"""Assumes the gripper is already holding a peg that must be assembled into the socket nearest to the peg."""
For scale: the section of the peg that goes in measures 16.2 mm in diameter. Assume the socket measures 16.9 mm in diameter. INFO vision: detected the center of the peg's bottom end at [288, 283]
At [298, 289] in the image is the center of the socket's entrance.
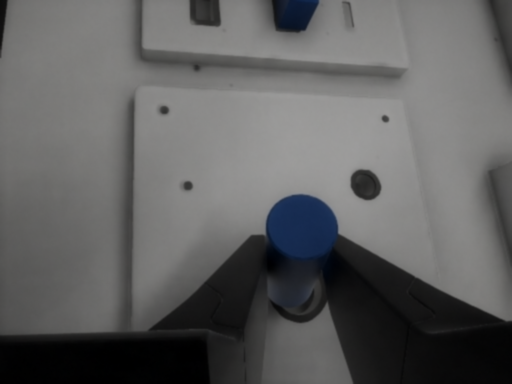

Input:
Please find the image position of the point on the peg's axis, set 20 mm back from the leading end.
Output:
[292, 265]
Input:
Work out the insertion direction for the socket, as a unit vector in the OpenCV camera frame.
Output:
[-0.22, 0.29, 0.93]
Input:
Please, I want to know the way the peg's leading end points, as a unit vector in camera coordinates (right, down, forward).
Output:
[0.01, 0.47, 0.88]
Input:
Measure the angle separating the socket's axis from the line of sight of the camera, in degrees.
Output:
19
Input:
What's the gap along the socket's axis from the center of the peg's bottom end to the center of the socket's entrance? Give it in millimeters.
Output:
4 mm
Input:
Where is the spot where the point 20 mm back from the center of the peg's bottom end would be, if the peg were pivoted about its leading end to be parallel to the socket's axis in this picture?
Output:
[308, 278]
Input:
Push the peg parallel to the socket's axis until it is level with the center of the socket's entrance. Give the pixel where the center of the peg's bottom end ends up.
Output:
[284, 284]
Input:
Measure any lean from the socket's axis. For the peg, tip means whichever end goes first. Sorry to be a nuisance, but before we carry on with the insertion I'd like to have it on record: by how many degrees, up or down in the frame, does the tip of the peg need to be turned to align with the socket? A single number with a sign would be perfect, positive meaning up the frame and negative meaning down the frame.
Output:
+13°
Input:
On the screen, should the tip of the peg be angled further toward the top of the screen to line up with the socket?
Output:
Yes
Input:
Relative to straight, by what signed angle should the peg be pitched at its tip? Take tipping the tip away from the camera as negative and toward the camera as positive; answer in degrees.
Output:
+11°
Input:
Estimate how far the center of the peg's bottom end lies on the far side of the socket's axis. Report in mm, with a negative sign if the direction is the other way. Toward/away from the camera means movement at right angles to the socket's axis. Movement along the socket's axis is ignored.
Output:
-5
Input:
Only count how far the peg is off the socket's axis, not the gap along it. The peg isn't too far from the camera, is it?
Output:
No, it isn't.
